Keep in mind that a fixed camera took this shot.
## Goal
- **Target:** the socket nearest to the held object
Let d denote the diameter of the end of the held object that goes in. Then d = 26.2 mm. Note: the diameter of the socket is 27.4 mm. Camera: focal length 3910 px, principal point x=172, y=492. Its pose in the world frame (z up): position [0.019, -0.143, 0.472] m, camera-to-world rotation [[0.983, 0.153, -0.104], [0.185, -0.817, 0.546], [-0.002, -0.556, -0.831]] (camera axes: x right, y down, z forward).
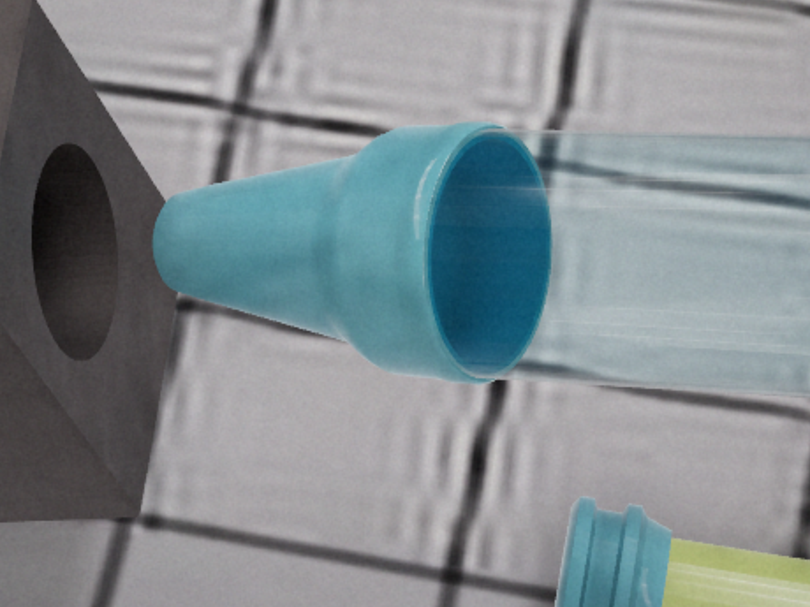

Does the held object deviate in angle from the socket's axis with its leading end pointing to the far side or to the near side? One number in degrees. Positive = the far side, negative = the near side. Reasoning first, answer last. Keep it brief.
If it were straight, the held object would be seen about 68° from end-on
It's seen about 55° from end-on
Its rear end leans 68 - 55 = 13° to the near side, so its leading end points to the far side
Answer: 13
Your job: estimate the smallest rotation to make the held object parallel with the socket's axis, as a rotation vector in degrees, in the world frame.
[-4, 7, 12]
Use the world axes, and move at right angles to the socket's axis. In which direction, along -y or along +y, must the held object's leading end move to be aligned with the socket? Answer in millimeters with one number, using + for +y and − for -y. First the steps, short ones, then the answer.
Move toward the bottom of the picture ≈ 0.5 mm, along [0.21, -0.77, -0.61]
Move to the far side ≈ -6.7 mm, along [0.25, 0.64, -0.72]
y: 0.5 × -0.77 + -6.7 × 0.64 = -4.7 mm
Answer: -4.7
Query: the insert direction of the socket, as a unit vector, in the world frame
[-0.94, 0.00, -0.33]
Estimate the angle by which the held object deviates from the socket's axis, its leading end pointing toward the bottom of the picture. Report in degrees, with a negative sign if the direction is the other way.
-5
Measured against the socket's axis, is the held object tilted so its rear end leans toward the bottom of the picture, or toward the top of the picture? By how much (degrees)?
down, 5°
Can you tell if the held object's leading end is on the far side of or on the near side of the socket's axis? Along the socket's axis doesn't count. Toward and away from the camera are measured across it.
far side
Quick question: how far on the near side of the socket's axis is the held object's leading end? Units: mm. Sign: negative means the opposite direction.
-6.7
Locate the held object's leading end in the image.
x=176, y=241
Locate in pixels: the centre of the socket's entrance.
x=75, y=252
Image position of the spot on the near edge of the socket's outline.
x=32, y=255
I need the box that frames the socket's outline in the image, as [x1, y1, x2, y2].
[31, 143, 117, 361]
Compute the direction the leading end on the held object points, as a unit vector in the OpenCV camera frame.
[-0.82, -0.07, 0.56]
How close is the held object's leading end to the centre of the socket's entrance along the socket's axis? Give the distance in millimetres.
10.9 mm
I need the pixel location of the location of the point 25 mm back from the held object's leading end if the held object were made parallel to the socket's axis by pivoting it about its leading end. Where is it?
x=363, y=229
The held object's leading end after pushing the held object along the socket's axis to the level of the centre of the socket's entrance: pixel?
x=96, y=246
